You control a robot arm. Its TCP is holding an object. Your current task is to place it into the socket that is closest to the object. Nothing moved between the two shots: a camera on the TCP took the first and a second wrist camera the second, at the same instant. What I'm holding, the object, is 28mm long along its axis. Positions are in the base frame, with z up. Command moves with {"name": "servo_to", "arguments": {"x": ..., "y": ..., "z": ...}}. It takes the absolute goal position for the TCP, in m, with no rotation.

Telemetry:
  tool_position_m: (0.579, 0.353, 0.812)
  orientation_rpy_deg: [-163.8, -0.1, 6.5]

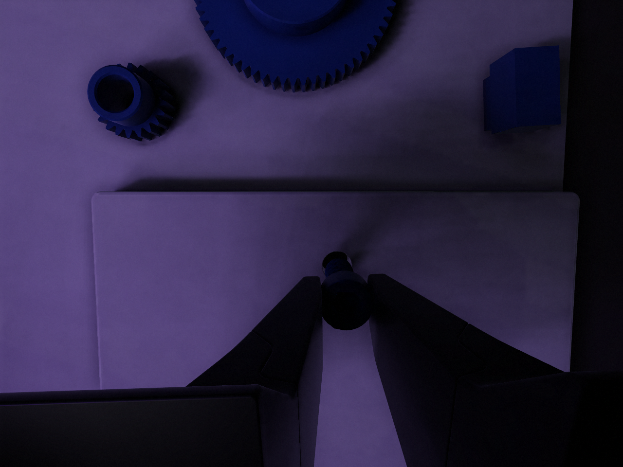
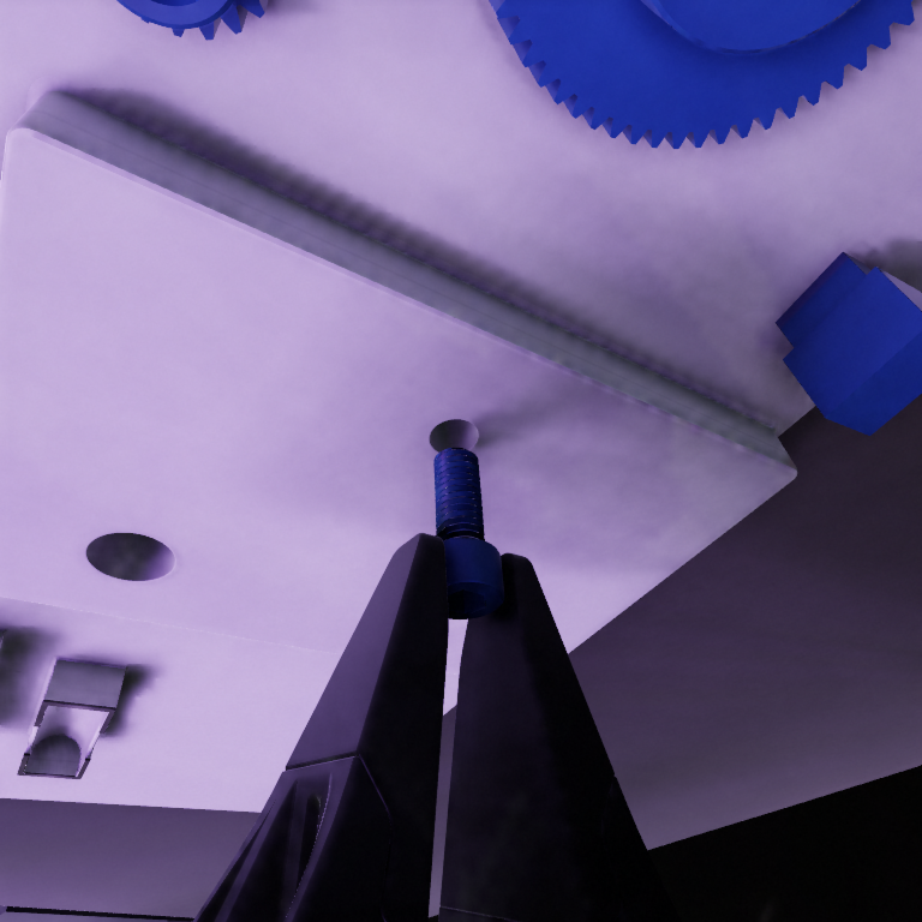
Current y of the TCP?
0.353
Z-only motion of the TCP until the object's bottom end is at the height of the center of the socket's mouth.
{"name": "servo_to", "arguments": {"x": 0.579, "y": 0.353, "z": 0.807}}
